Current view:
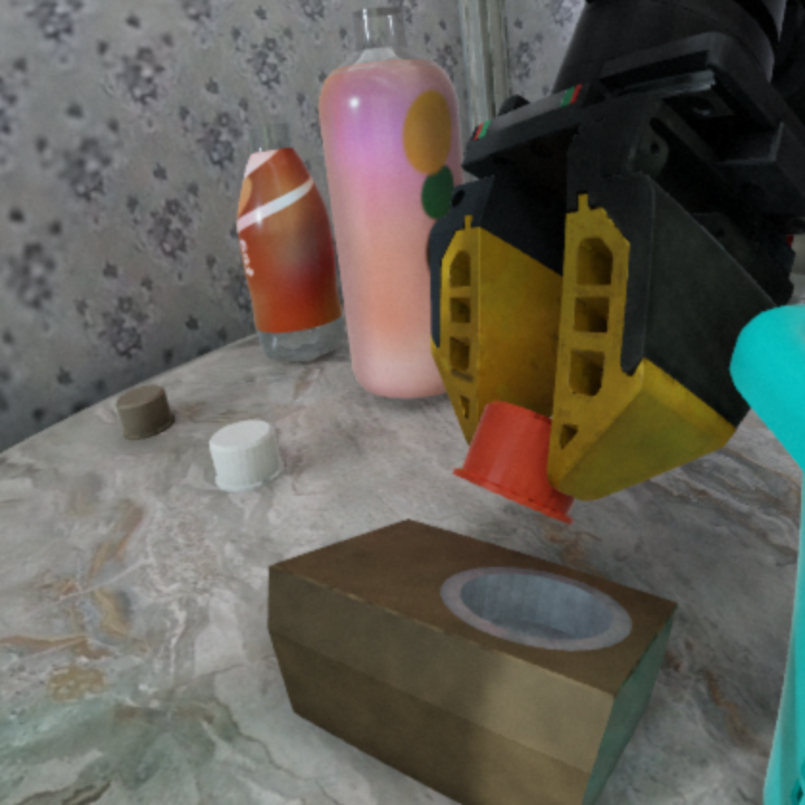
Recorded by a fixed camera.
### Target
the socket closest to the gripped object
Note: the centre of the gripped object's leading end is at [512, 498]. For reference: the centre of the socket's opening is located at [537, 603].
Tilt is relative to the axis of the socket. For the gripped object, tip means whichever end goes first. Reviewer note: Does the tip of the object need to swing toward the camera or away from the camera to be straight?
The tip needs to swing 12° away from the camera.
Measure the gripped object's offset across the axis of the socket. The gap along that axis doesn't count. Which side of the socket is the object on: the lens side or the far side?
the far side
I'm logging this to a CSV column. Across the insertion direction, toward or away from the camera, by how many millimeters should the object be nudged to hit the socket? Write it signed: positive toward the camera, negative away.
23
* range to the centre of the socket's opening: 14.6 cm
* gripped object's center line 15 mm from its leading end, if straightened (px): [520, 440]
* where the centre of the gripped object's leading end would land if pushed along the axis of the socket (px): [502, 562]
